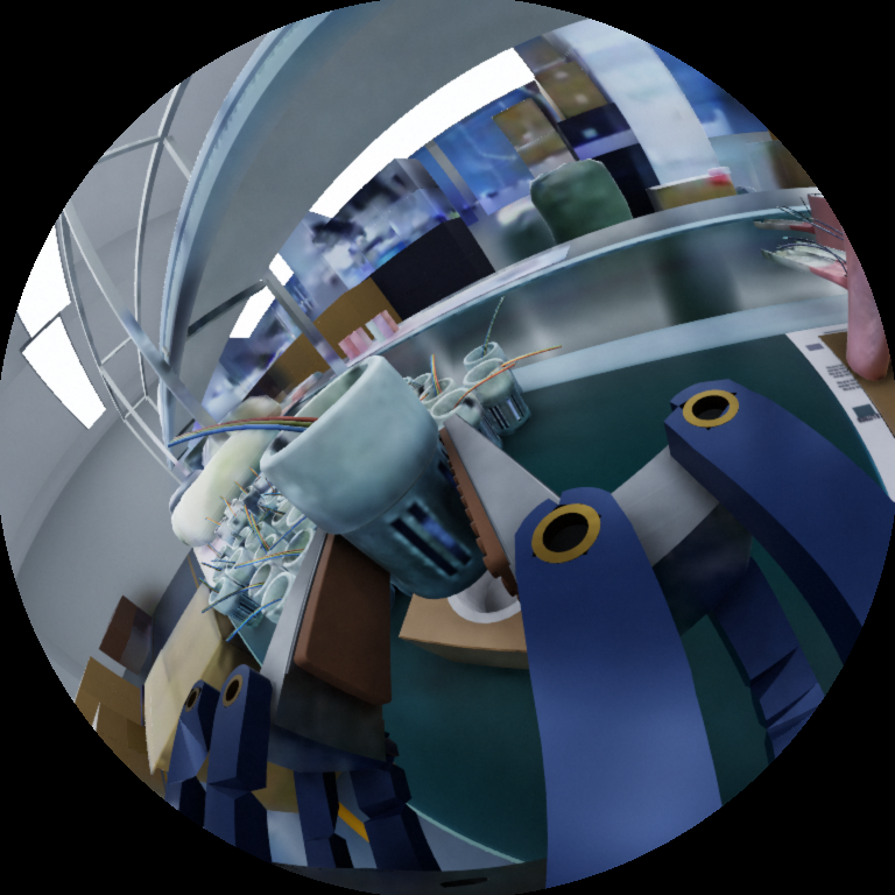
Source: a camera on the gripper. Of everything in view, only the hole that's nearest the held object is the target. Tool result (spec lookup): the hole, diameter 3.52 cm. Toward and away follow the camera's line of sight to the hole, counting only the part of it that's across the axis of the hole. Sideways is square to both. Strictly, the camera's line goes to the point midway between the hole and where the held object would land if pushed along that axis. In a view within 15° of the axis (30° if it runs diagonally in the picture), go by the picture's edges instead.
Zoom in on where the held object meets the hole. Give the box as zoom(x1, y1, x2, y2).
zoom(100, 250, 650, 800)
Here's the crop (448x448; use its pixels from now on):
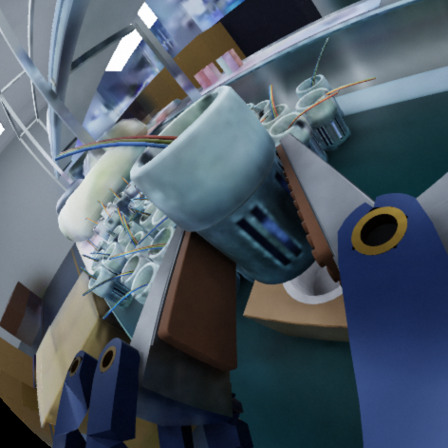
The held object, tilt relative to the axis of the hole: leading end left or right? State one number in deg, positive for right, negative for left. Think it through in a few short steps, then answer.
Leading end at (284, 241)
50 mm back along its center line: (181, 133)
If it were straight, that would be at (180, 134)
The difference has a component of 1.3 px right
At about 3.86 px/mm, that's 1.3 / 3.86 = 0.3 mm
Its rear end leans asin(0.3 / 50) = 0° that way
Answer: 0
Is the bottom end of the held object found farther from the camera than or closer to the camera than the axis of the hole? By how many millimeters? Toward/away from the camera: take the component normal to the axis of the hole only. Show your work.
Leading end at (284, 241), hole at (320, 260)
Gap along the axis ≈ 33.9 mm
Pushed straight in, it lands at (325, 278)
Its miss has a component of 16.0 px closer to the camera
Scale that way ≈ 1.73 px/mm
Offset = 16.0 / 1.73 = 9.2 mm
Answer: 9.2 mm closer
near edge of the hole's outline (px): (344, 281)
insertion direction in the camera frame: [0.53, 0.69, 0.49]
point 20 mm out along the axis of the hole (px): (299, 239)
